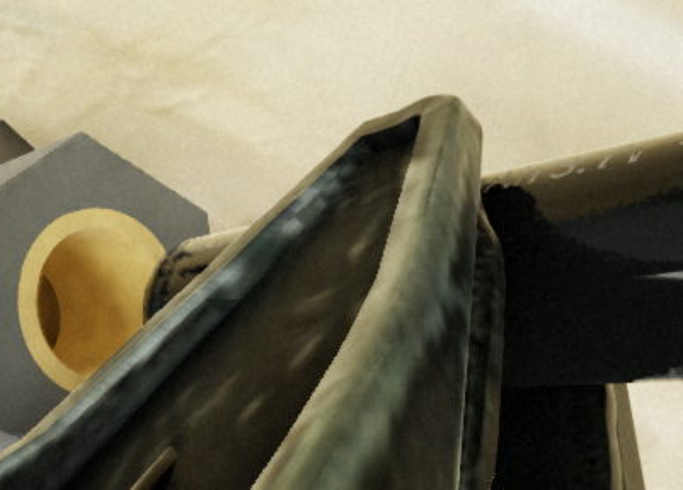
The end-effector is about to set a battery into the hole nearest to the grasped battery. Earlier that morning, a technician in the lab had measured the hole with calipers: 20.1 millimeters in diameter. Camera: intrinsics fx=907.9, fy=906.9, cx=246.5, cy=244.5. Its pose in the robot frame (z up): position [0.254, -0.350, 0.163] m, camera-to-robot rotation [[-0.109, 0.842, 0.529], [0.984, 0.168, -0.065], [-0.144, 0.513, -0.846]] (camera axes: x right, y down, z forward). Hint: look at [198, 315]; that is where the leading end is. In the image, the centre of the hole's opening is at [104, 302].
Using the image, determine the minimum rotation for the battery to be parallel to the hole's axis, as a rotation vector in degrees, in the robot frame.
[-1, -1, 0]
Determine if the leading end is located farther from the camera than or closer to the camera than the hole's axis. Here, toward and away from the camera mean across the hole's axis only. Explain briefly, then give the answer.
Leading end at [198, 315], hole at [104, 302]
Gap along the axis ≈ 15.7 mm
Pushed straight in, it lands at [123, 324]
Its miss has a component of 15.4 px farther from the camera
Scale that way ≈ 6.35 px/mm
Offset = 15.4 / 6.35 = 2.4 mm
Answer: Farther
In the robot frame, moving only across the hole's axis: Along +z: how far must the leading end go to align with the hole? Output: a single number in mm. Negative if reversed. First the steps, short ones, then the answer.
Move down in the image ≈ -3.2 mm, along [0.79, 0.30, 0.53]
Move farther from the camera ≈ -2.4 mm, along [0.23, 0.66, -0.71]
z: -3.2 × 0.53 + -2.4 × -0.71 = 0.0 mm
Answer: 0.0
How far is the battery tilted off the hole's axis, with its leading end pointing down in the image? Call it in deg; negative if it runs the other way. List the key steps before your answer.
Leading end at [198, 315]
50 mm back along its center line: [592, 273]
If it were straight, that would be at [594, 267]
The difference has a component of 5.5 px down in the image
At about 12.61 px/mm, that's 5.5 / 12.61 = 0.4 mm
Its back end leans asin(0.4 / 50) = 0° that way
Answer: 0
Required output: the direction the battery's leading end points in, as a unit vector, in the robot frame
[0.57, -0.68, -0.46]
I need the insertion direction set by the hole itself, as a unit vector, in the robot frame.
[0.57, -0.69, -0.45]
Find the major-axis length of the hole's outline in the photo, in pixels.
153 px
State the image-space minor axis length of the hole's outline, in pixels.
129 px
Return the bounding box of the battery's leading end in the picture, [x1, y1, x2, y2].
[134, 240, 255, 392]
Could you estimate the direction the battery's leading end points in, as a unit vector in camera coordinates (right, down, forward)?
[-0.66, 0.12, 0.74]
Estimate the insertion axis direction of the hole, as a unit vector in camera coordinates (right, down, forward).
[-0.67, 0.13, 0.73]
